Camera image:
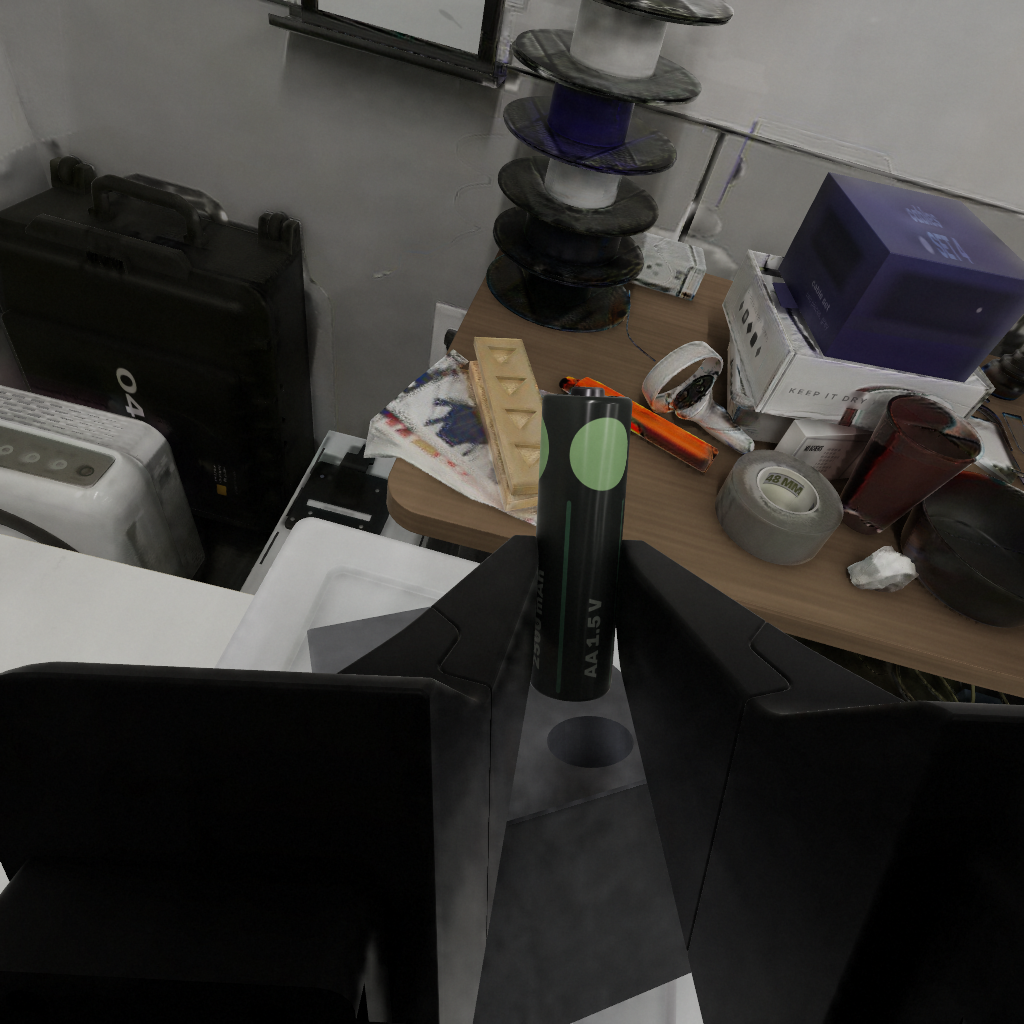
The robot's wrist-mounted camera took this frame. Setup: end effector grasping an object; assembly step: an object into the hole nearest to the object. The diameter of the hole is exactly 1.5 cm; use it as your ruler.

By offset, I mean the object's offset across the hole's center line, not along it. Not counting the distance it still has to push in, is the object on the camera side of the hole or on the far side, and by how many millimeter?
On the far side, 1.8 mm.

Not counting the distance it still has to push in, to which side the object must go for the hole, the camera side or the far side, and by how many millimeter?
To the camera side, 1.8 mm.

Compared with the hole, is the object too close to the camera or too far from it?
Too far

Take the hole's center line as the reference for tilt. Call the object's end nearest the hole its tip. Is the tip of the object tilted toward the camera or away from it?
toward

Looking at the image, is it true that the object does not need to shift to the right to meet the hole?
No

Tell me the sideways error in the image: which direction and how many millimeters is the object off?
Left, 3.2 mm

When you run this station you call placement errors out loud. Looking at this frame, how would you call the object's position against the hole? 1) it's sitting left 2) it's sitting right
1

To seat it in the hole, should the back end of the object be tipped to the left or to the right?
left

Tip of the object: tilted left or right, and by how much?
Left by 5°
